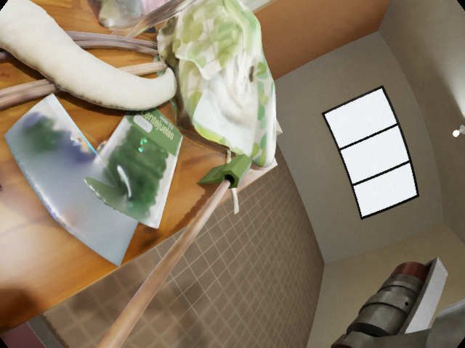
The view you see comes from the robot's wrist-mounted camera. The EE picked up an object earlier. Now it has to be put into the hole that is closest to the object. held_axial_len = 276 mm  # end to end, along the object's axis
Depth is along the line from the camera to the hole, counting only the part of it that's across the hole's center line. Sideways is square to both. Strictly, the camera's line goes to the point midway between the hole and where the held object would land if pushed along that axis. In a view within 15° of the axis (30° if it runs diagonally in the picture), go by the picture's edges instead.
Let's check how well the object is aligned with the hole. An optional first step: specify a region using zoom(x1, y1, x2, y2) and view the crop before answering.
zoom(180, 130, 280, 230)
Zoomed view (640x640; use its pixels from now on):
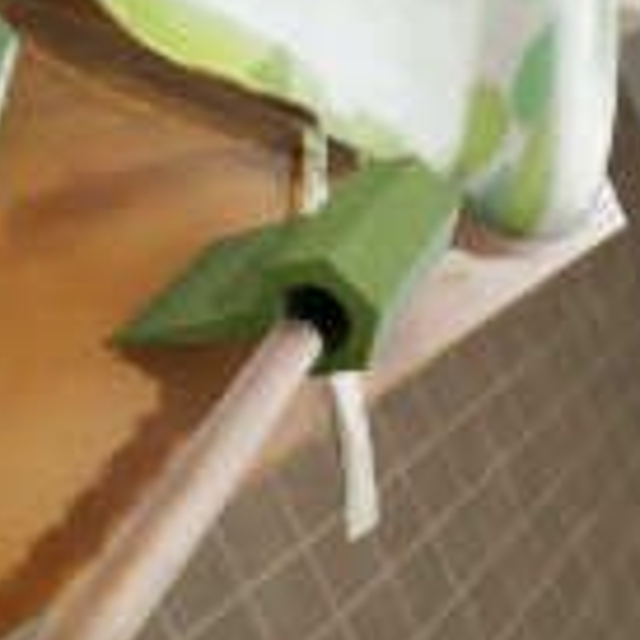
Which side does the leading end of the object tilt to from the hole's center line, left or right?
left
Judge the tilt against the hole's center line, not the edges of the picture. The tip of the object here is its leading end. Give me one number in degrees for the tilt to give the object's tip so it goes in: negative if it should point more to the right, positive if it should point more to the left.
-2°
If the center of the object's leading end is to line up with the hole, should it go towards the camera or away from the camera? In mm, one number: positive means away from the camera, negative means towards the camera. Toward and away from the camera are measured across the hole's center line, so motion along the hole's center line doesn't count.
-2
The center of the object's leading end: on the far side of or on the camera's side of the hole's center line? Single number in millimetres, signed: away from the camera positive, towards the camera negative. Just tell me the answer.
2
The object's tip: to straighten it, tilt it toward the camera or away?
Toward, by 5°.
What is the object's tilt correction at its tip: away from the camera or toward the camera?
The tip needs 5° toward the camera.
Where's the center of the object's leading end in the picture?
(297, 340)
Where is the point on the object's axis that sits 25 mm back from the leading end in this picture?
(249, 408)
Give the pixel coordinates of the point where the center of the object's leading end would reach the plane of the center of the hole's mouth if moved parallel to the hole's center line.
(306, 328)
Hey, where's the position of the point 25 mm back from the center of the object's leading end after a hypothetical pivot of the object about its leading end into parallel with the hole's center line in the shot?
(237, 414)
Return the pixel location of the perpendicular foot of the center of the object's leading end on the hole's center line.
(303, 331)
